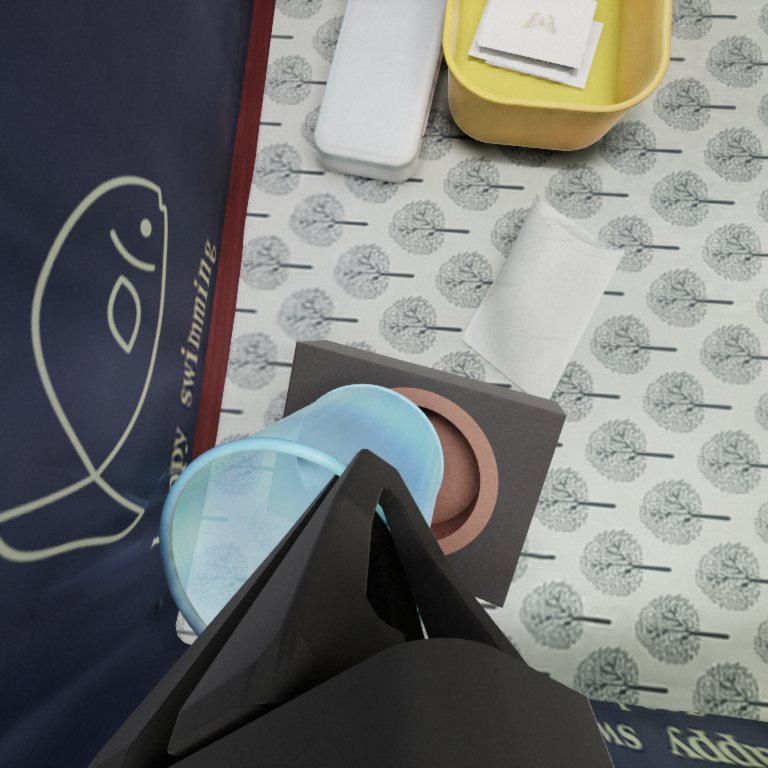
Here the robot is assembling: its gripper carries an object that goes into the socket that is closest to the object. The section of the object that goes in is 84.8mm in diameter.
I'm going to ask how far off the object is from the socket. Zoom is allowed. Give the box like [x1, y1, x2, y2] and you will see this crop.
[210, 290, 520, 600]
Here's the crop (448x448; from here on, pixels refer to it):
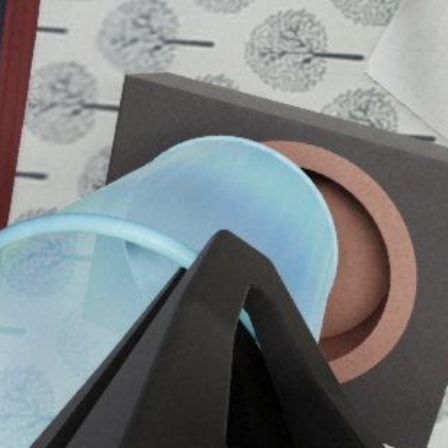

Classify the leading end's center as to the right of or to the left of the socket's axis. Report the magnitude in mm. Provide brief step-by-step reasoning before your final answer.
Leading end at (226, 243), socket at (283, 267)
Gap along the axis ≈ 24.1 mm
Pushed straight in, it lands at (246, 226)
Its miss has a component of 37.6 px left
Scale that way ≈ 2.3 px/mm
Offset = 37.6 / 2.3 = 16.3 mm
So: left, 16.3 mm

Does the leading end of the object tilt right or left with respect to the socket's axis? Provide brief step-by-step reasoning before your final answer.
Leading end at (226, 243)
10 mm back along its center line: (218, 254)
If it were straight, that would be at (217, 252)
The difference has a component of 1.5 px right
At about 2.58 px/mm, that's 1.5 / 2.58 = 0.6 mm
Its rear end leans asin(0.6 / 10) = 3° that way, so its leading end points left
So: left

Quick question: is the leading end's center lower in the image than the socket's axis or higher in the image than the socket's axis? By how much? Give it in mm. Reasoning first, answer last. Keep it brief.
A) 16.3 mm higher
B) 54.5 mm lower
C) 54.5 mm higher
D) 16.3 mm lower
Leading end at (226, 243), socket at (283, 267)
Gap along the axis ≈ 24.1 mm
Pushed straight in, it lands at (246, 226)
Its miss has a component of 37.4 px toward the top of the picture
Scale that way ≈ 2.29 px/mm
Offset = 37.4 / 2.29 = 16.3 mm
So: A

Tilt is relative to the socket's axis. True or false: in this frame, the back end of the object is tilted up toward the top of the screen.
False

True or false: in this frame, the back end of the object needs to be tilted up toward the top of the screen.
True
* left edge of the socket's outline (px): (187, 256)
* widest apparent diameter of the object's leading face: 223 px
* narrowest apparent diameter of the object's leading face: 199 px
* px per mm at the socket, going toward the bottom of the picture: 2.3
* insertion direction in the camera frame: [0.30, -0.13, 0.94]
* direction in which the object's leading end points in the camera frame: [0.24, -0.20, 0.95]
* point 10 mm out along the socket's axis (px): (277, 276)
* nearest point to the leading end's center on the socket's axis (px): (267, 289)
